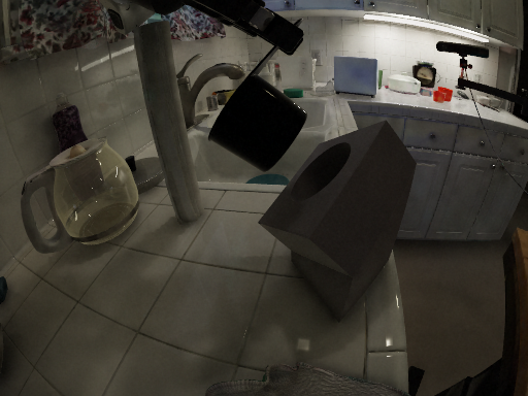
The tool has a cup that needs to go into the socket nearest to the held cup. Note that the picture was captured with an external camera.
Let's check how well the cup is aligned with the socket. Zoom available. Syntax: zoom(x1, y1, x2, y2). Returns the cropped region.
zoom(190, 30, 380, 220)
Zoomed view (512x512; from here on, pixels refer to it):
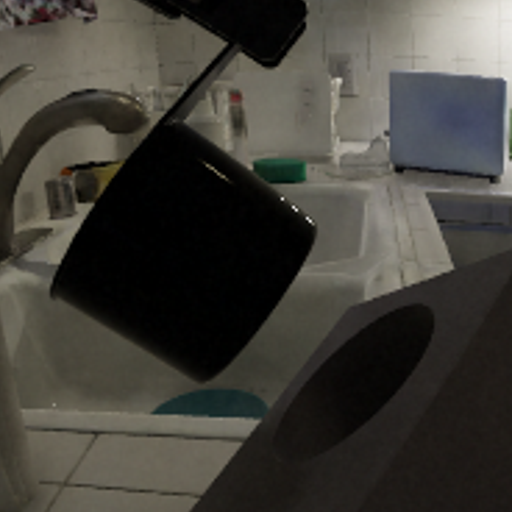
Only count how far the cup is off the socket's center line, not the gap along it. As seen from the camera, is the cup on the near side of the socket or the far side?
far
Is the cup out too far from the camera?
Yes
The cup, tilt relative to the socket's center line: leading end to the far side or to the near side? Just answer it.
Near side
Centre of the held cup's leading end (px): [260, 305]
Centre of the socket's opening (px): [349, 380]
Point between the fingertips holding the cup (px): [291, 40]
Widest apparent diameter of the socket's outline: 215 px
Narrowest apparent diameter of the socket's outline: 73 px
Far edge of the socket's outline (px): [327, 358]
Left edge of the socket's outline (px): [273, 455]
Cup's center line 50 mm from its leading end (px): [140, 222]
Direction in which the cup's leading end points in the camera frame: [0.82, 0.54, 0.18]
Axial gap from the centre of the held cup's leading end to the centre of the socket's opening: 38.2 mm
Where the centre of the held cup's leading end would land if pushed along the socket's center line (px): [334, 379]
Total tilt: 9 degrees
